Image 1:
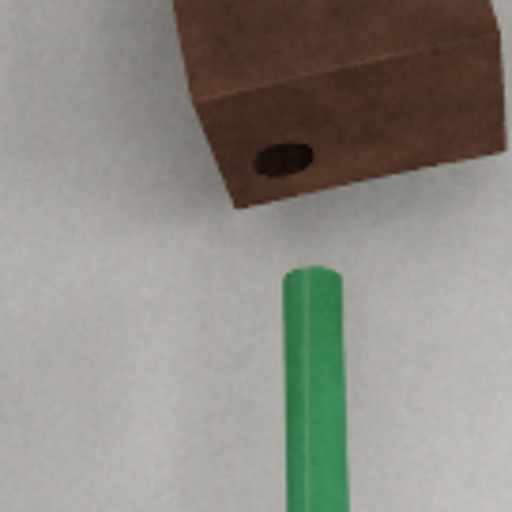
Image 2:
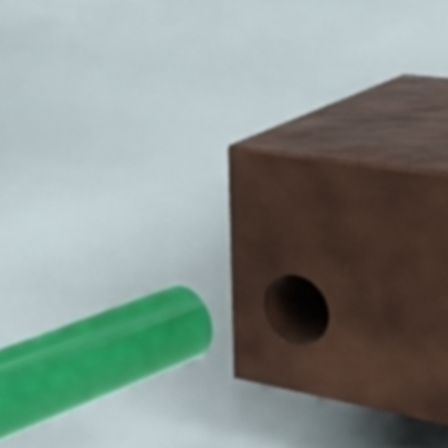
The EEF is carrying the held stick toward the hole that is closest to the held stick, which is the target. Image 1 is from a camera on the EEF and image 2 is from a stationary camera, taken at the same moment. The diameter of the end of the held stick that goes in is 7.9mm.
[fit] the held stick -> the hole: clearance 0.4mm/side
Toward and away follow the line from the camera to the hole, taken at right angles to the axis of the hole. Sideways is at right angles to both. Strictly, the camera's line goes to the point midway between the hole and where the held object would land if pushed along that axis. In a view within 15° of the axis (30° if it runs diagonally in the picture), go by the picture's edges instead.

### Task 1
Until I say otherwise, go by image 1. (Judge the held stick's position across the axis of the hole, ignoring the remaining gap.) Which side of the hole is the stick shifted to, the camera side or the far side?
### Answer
The camera side, 6.5 mm.
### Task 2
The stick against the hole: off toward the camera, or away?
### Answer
toward the camera
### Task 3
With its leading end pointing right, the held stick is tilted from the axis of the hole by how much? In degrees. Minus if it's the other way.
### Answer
9
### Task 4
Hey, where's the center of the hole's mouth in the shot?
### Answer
(283, 160)
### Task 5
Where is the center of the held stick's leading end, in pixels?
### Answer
(312, 280)
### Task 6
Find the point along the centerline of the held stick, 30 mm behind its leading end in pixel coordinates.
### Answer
(318, 494)
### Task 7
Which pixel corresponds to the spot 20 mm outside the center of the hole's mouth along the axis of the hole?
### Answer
(308, 278)
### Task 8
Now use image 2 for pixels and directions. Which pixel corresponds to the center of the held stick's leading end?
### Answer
(184, 322)
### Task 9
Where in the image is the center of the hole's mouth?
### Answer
(296, 310)
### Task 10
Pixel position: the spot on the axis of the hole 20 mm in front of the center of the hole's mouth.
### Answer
(201, 366)
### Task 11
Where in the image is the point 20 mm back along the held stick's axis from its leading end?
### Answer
(38, 379)
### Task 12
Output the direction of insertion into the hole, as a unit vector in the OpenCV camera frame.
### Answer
[0.55, -0.27, 0.79]
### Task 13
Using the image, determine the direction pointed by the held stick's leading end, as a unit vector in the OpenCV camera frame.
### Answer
[0.68, -0.23, 0.70]
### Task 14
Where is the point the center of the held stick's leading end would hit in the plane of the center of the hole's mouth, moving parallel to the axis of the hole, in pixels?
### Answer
(301, 257)
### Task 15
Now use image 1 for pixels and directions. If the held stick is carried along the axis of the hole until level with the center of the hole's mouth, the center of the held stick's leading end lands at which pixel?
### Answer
(280, 134)
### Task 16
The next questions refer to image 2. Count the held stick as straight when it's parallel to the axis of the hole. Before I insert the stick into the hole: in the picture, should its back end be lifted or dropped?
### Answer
Dropped
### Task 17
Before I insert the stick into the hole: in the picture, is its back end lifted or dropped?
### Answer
Lifted
